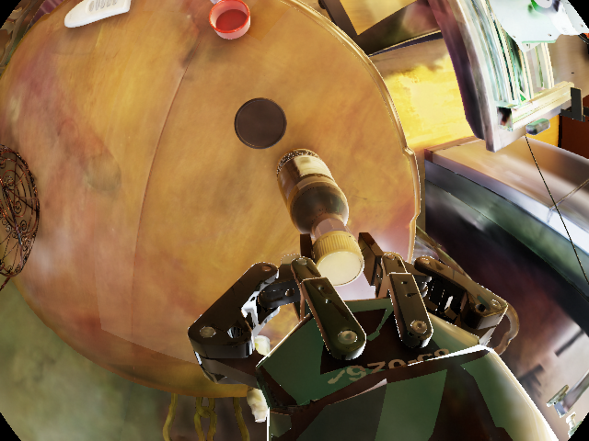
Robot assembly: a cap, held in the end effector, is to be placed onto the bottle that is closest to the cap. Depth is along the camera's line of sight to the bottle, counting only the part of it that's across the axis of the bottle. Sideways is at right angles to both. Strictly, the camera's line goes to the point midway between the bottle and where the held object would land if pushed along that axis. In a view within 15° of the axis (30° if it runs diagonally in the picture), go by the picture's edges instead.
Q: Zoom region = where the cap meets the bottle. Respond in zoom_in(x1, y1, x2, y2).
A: zoom_in(280, 190, 380, 290)
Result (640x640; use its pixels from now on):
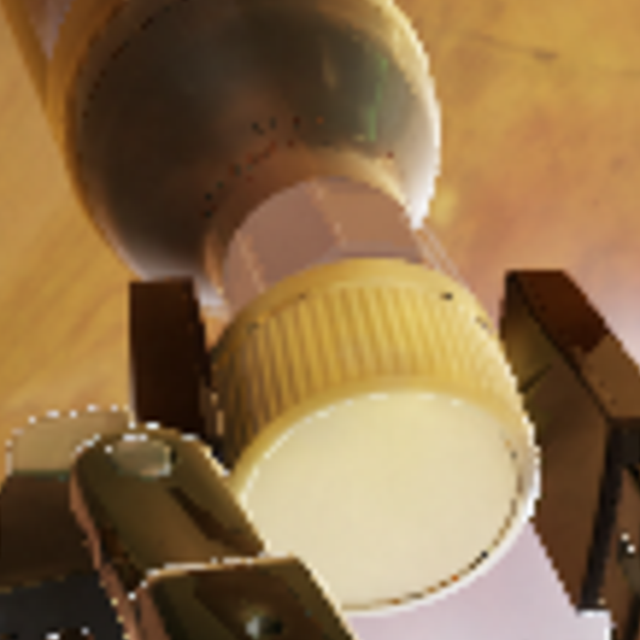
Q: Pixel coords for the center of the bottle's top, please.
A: (364, 343)
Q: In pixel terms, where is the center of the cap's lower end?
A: (352, 387)
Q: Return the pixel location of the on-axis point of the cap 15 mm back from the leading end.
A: (374, 478)
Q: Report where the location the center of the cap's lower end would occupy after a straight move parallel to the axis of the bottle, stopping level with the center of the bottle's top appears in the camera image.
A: (331, 343)
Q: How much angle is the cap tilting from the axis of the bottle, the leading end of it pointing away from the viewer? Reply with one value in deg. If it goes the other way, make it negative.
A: 0
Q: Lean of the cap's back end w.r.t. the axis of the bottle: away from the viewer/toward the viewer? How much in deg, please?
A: 0°
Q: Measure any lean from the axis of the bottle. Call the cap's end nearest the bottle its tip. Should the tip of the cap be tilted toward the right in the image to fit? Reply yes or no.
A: no
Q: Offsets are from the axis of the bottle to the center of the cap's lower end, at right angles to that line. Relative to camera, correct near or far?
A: Far
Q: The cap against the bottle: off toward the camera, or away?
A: toward the camera
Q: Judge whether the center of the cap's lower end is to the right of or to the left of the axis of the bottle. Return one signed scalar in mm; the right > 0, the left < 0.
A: -3
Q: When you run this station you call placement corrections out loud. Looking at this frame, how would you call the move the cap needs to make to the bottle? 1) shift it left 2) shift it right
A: 2
